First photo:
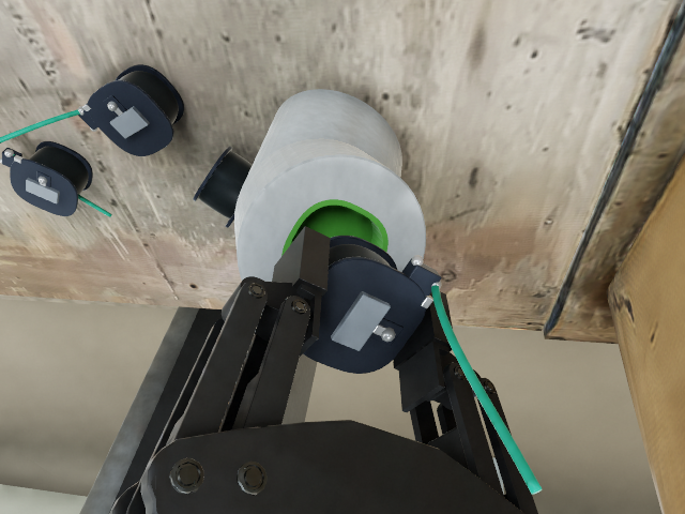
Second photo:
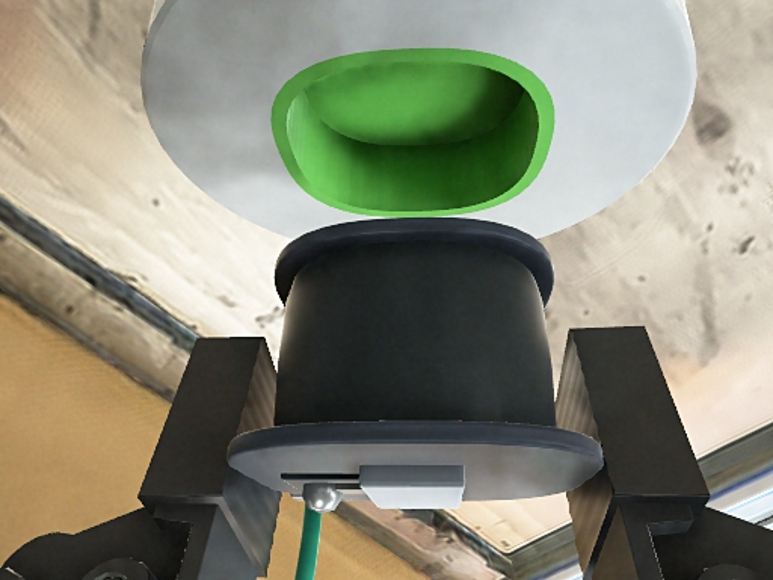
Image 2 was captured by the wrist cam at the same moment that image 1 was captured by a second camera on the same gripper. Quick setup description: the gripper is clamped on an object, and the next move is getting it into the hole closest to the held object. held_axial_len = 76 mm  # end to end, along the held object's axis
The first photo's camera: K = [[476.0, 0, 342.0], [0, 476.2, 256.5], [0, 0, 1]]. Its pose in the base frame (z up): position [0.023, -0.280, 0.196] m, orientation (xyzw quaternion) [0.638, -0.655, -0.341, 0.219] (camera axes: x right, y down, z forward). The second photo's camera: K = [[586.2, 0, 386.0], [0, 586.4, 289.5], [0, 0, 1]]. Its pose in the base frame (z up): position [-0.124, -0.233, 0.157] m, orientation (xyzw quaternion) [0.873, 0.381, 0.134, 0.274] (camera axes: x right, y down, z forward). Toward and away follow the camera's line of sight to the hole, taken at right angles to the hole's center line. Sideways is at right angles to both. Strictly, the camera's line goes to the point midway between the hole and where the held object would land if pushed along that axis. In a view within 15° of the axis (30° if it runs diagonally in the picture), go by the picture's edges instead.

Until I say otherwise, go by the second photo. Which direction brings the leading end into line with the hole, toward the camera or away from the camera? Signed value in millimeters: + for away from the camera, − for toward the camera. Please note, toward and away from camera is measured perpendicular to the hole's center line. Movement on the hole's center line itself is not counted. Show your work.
The second photo: leading end at (413, 289), hole at (412, 150)
The first photo: leading end at (345, 282), hole at (335, 252)
Let g be the gap along the axis, d the offset away from the second photo's camera, and s the offset to the right in the second photo
s ≈ 0.3 mm
In the second photo it looks 15.9 mm out along the axis: 0.81 g + 0.58 d = 15.9
In the first photo it looks -2.2 mm across the axis (right is positive): 0.88 d - 0.48 s = -2.2
Solving: g = 21.3 mm, d = -2.3 mm
Final answer: 2.3
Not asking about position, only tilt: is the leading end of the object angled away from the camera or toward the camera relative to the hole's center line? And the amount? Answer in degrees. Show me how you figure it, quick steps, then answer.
Leading end at (413, 289)
20 mm back along its center line: (414, 464)
If it were straight, that would be at (412, 466)
The difference has a component of 1.5 px toward the camera
At about 0.98 px/mm, that's 1.5 / 0.98 = 1.5 mm
Its back end leans asin(1.5 / 20) = 4° that way, so its leading end points away from the camera
Final answer: away, 4 degrees
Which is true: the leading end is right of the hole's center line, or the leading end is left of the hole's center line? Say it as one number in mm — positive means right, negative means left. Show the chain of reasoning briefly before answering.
Leading end at (413, 289), hole at (412, 150)
Gap along the axis ≈ 21.2 mm
Pushed straight in, it lands at (414, 139)
Its miss has a component of 2.1 px right
Scale that way ≈ 7.51 px/mm
Offset = 2.1 / 7.51 = 0.3 mm
Final answer: 0.3
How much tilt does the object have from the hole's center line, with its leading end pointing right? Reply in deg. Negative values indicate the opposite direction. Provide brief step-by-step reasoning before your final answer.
Leading end at (413, 289)
20 mm back along its center line: (414, 464)
If it were straight, that would be at (412, 466)
The difference has a component of 1.8 px right
At about 9.66 px/mm, that's 1.8 / 9.66 = 0.2 mm
Its back end leans asin(0.2 / 20) = 1° that way, so its leading end points left
Final answer: -1
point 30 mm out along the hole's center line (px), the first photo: (357, 289)
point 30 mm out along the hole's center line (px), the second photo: (410, 367)
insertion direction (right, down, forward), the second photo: [0.02, -0.93, 0.38]
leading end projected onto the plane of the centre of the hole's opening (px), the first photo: (331, 257)
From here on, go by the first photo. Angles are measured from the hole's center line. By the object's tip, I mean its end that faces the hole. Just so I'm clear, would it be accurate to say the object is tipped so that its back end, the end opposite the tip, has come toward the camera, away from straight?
No
